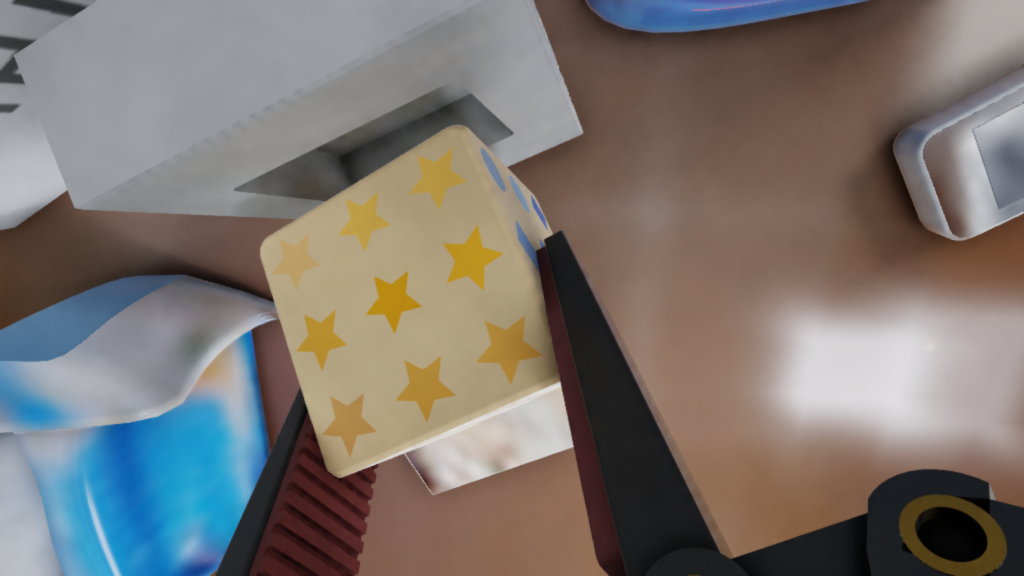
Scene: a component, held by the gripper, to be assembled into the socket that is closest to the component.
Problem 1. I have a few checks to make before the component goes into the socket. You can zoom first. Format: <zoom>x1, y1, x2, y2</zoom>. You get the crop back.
<zoom>80, 0, 620, 540</zoom>
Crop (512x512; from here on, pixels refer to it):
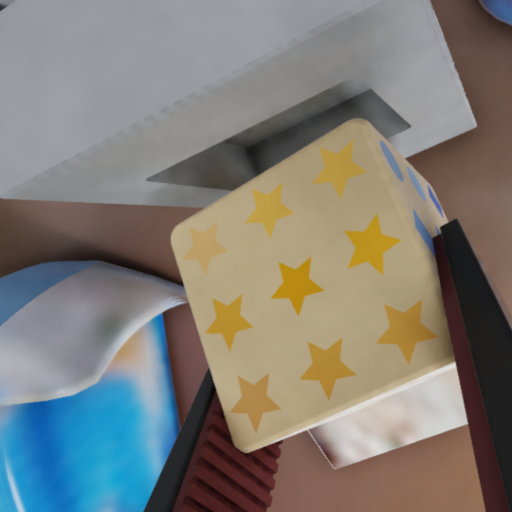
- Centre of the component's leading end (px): (316, 203)
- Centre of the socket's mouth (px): (298, 149)
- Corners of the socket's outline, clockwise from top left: (141, 180), (356, 75), (412, 127), (263, 194)
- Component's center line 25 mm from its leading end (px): (348, 283)
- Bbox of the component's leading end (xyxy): [163, 109, 431, 260]
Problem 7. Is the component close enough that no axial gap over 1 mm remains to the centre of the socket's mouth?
No
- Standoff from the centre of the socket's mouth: 15.5 mm
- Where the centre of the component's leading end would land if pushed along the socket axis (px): (296, 151)
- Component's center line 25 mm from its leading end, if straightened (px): (348, 286)
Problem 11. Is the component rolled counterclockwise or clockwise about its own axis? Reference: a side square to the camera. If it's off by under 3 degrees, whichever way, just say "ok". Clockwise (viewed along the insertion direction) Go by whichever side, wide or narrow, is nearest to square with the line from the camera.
Counterclockwise
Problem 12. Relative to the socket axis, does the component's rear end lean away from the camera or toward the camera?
Toward
